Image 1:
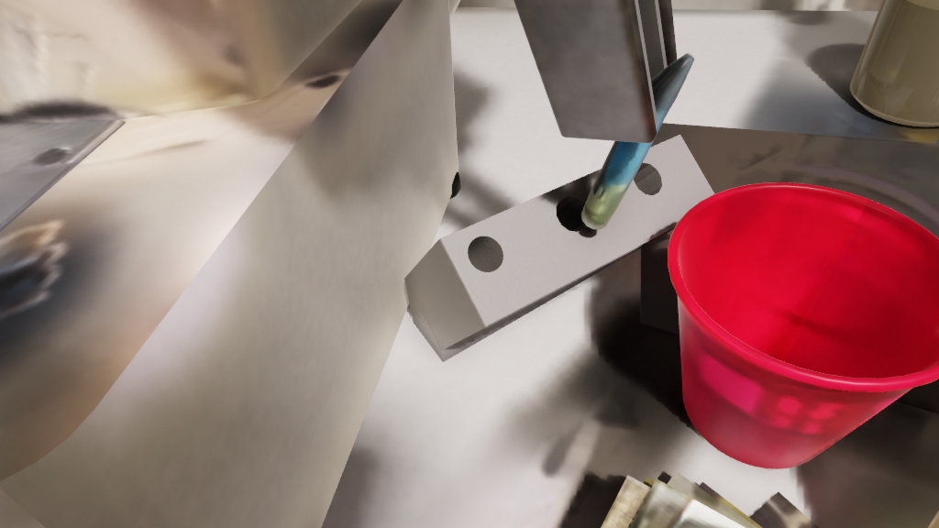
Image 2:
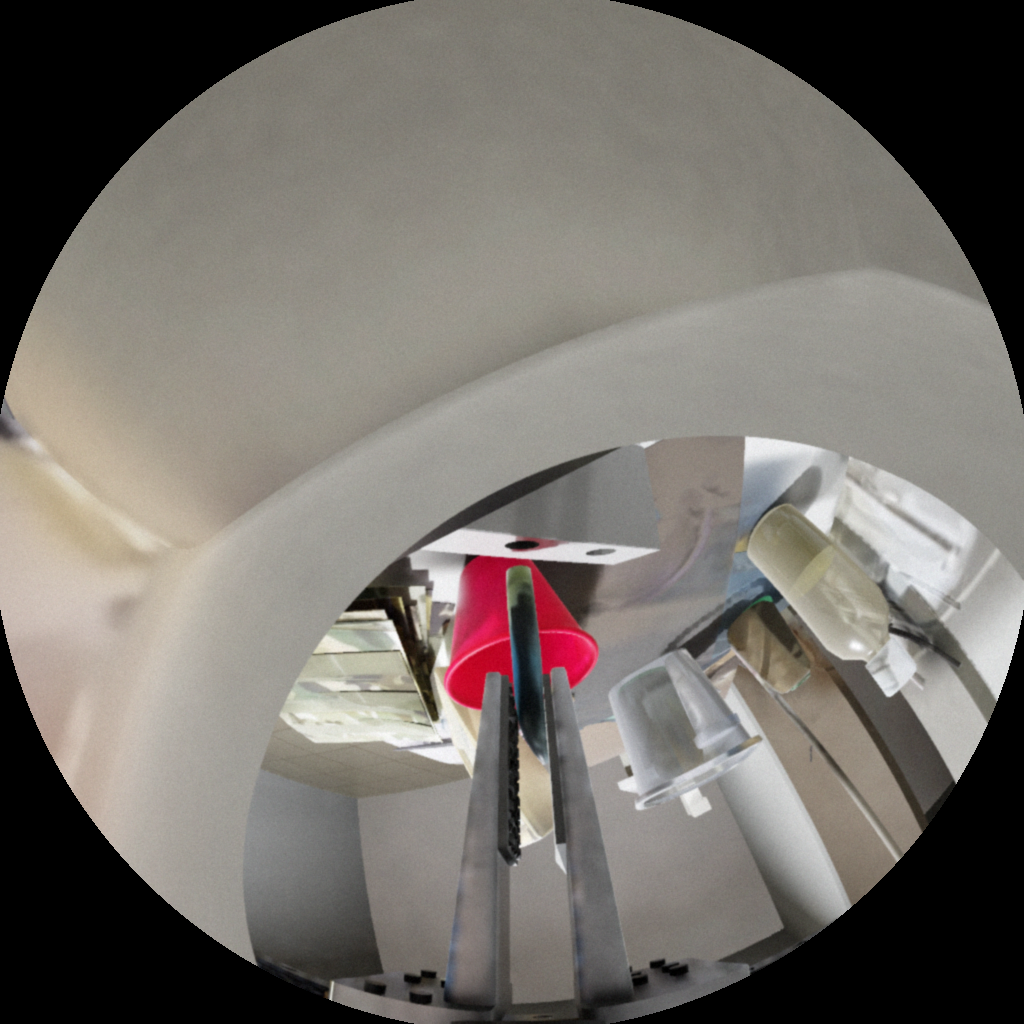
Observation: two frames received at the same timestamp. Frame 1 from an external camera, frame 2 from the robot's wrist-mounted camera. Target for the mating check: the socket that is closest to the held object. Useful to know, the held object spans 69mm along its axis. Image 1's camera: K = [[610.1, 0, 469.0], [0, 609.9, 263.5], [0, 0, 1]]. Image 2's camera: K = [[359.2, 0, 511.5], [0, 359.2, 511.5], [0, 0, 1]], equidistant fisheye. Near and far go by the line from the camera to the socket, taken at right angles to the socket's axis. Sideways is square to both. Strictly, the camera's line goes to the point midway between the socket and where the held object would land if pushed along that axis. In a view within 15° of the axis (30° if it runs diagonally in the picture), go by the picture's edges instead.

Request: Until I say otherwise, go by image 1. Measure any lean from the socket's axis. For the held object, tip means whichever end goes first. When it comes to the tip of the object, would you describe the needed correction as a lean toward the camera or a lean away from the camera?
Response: Toward
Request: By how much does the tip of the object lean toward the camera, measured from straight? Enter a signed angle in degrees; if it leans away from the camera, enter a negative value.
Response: -2°
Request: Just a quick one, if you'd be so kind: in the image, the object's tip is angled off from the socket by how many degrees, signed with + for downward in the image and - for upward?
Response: +17°
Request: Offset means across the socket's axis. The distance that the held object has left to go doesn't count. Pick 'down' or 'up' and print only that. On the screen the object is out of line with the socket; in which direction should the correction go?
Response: up
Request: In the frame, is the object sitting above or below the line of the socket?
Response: Below
